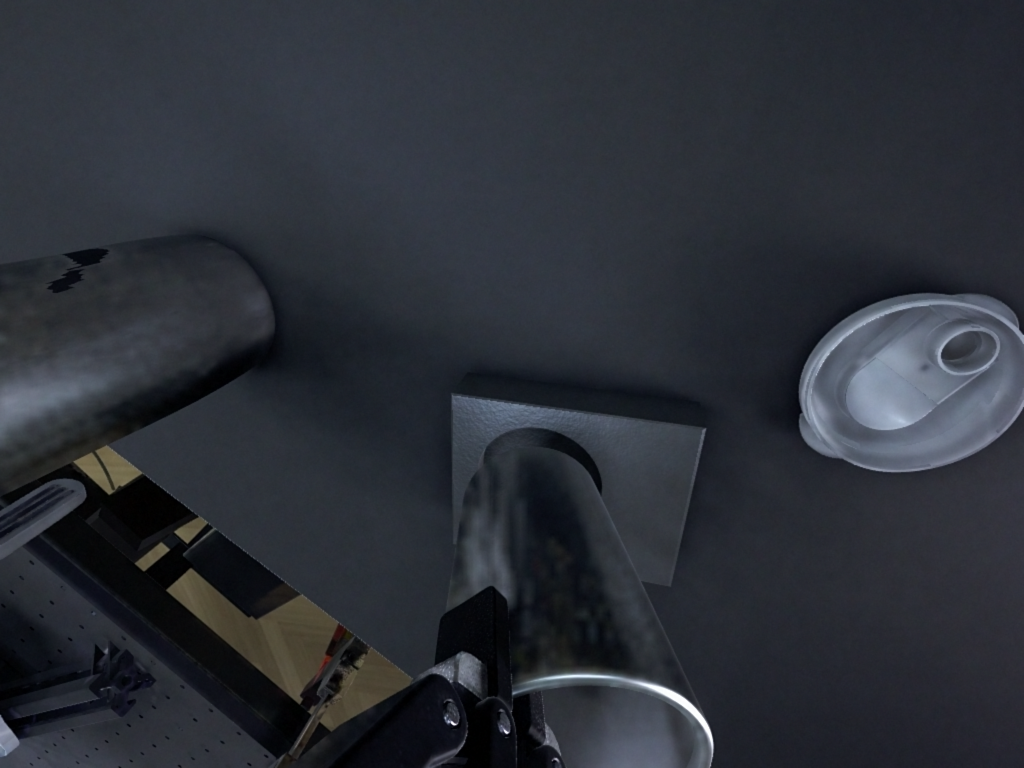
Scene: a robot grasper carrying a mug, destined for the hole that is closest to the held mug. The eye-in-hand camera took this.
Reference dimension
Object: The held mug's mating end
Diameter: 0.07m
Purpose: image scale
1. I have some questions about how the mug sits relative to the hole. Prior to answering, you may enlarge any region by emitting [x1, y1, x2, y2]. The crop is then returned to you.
[200, 148, 820, 768]
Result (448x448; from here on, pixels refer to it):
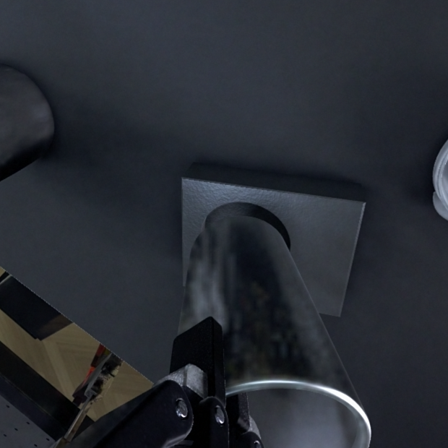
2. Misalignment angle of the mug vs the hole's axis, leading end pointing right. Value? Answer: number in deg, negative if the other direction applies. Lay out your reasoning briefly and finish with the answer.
Leading end at [238, 255]
50 mm back along its center line: [246, 309]
If it were straight, that would be at [221, 306]
The difference has a component of 24.0 px right
At about 1.72 px/mm, that's 24.0 / 1.72 = 14.0 mm
Its tail end leans asin(14.0 / 50) = 16° that way, so its leading end points left
So: -16
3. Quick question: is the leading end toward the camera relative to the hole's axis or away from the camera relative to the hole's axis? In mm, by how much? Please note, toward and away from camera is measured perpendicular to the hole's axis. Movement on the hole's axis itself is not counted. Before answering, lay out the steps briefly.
Leading end at [238, 255], hole at [244, 242]
Gap along the axis ≈ 23.8 mm
Pushed straight in, it lands at [244, 237]
Its miss has a component of 5.1 px toward the camera
Scale that way ≈ 1.07 px/mm
Offset = 5.1 / 1.07 = 4.8 mm
So: toward, 4.8 mm
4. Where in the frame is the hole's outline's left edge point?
[201, 227]
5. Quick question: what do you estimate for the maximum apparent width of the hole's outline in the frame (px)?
92 px
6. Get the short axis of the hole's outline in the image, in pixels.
75 px
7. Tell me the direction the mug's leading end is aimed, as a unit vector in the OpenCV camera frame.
[-0.06, -0.42, 0.91]
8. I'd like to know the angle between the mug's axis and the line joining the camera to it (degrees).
38°
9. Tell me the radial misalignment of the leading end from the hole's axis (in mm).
5.0 mm
